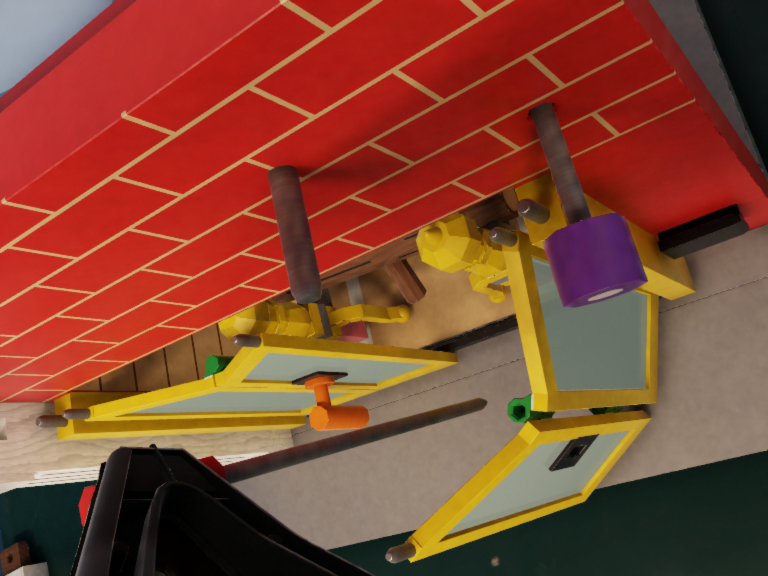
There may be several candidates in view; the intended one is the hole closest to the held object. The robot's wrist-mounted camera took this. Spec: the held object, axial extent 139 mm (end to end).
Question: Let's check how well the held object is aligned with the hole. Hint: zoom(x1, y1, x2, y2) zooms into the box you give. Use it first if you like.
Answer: zoom(380, 320, 540, 480)
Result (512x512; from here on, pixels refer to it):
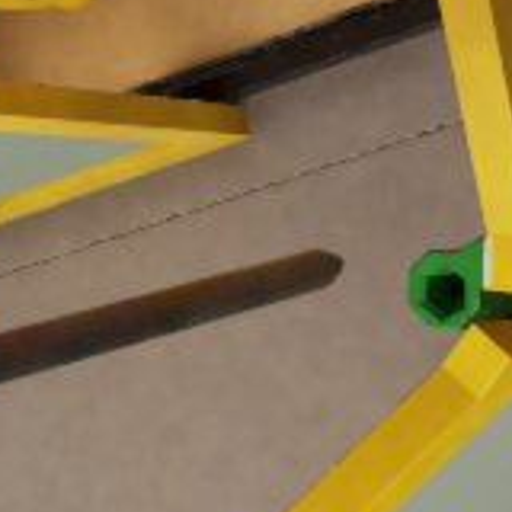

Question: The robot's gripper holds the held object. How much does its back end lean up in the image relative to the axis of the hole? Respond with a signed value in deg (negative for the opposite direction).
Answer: -7

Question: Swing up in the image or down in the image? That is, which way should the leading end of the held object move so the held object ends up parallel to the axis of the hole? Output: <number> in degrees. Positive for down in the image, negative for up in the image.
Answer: 7

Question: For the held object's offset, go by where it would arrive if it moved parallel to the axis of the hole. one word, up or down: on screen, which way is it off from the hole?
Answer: up

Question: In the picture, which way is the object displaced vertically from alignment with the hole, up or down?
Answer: Up

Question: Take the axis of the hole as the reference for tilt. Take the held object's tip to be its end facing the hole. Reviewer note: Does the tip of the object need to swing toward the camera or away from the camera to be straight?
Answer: The tip needs to swing 3° away from the camera.

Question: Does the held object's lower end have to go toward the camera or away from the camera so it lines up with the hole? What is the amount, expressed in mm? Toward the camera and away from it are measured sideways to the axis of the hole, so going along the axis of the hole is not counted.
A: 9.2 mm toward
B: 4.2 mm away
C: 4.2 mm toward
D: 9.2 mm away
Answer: B

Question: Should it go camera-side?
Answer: No.
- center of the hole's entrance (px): [442, 290]
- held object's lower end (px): [337, 263]
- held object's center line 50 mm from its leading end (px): [42, 346]
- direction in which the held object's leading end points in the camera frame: [0.60, -0.02, 0.80]
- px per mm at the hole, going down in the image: 9.1
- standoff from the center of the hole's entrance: 33.7 mm
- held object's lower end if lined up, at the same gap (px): [301, 294]
